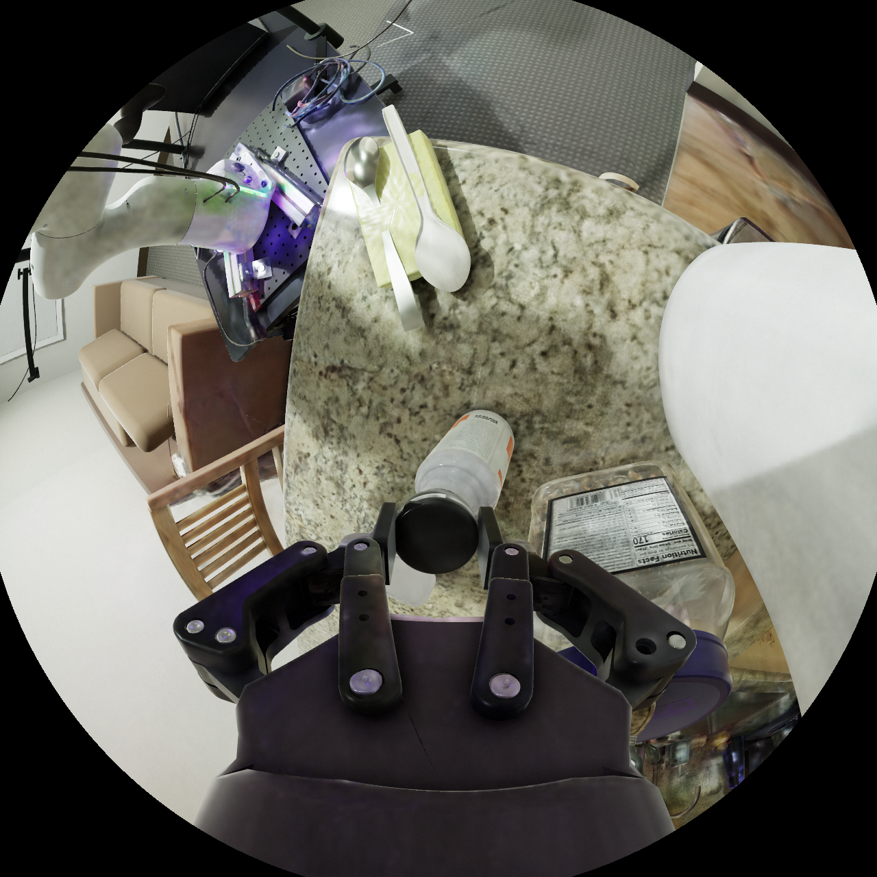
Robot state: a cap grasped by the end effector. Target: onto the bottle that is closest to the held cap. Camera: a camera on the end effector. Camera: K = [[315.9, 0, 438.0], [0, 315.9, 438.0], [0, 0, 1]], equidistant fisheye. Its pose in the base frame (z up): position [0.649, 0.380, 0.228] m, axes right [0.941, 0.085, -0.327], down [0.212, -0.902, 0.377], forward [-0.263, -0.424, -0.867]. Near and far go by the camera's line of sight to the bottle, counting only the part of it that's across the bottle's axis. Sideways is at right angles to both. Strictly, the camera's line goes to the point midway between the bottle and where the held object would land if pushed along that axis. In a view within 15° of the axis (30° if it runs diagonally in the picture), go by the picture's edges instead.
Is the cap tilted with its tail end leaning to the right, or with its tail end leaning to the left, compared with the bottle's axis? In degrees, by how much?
12° right
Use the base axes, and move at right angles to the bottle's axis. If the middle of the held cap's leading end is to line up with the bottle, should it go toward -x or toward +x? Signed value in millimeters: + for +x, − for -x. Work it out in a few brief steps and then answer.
Move to the right ≈ -0.2 mm, along [0.96, -0.30, 0.00]
Move further from the camera ≈ -0.5 mm, along [-0.30, -0.96, 0.00]
x: -0.2 × 0.96 + -0.5 × -0.3 = 0.0 mm
Answer: 0.0
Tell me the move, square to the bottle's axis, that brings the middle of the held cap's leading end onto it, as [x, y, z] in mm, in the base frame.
[-0.1, 0.6, 0.0]
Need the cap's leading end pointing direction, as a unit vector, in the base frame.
[-0.29, -0.23, -0.93]
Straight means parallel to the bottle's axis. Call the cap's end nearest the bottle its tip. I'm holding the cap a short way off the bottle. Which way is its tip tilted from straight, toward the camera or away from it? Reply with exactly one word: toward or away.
away
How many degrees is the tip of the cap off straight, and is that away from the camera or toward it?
18°, away from the camera
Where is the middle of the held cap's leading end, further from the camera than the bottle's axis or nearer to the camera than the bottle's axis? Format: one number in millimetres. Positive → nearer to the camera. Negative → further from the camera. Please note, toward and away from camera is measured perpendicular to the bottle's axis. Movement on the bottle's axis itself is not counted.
-0.5
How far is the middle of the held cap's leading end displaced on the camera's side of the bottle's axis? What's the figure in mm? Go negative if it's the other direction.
-0.5
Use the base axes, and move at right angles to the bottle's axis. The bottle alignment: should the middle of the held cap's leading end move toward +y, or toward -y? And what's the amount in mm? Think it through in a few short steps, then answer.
Move to the right ≈ -0.2 mm, along [0.96, -0.30, 0.00]
Move further from the camera ≈ -0.5 mm, along [-0.30, -0.96, 0.00]
y: -0.2 × -0.3 + -0.5 × -0.96 = 0.5 mm
Answer: 0.5 mm +y
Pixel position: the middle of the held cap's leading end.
[436, 526]
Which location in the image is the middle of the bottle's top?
[442, 514]
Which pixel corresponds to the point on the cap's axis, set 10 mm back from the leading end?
[435, 536]
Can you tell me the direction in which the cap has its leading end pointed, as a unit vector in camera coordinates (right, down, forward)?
[0.02, -0.20, 0.98]
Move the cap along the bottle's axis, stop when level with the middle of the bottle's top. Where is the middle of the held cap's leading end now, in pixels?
[442, 515]
